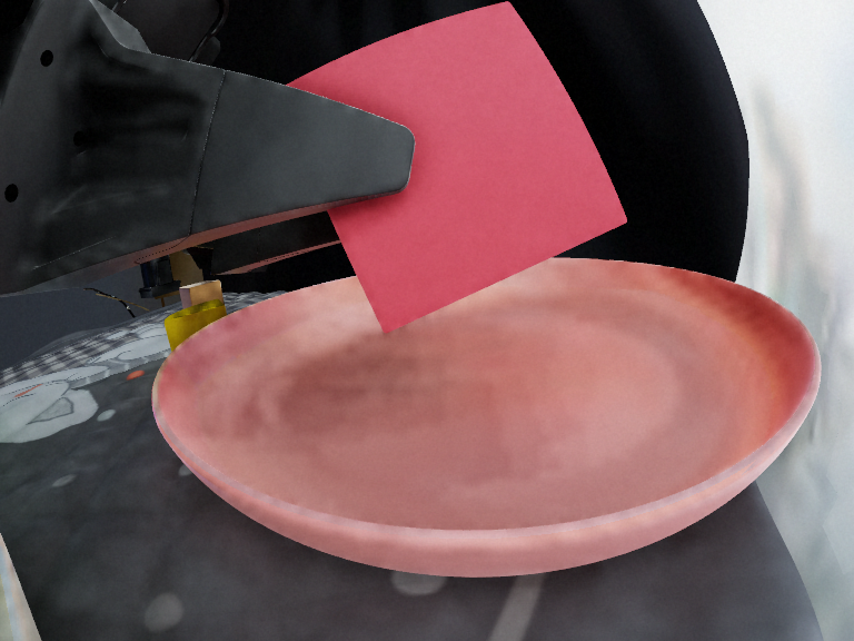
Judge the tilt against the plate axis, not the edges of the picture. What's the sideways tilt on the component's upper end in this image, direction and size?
Left, 20°
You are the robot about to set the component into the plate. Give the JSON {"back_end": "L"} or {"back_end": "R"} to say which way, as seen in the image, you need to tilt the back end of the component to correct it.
{"back_end": "R"}
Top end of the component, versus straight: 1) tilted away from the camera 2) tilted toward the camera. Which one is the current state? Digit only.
1
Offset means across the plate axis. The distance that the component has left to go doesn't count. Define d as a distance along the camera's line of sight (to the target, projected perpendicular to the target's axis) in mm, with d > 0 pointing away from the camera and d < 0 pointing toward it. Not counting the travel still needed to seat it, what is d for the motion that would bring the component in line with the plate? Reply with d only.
32.6
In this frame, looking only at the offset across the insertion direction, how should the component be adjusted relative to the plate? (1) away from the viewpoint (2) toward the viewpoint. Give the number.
1
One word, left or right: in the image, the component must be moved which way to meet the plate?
left
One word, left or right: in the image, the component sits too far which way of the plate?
right
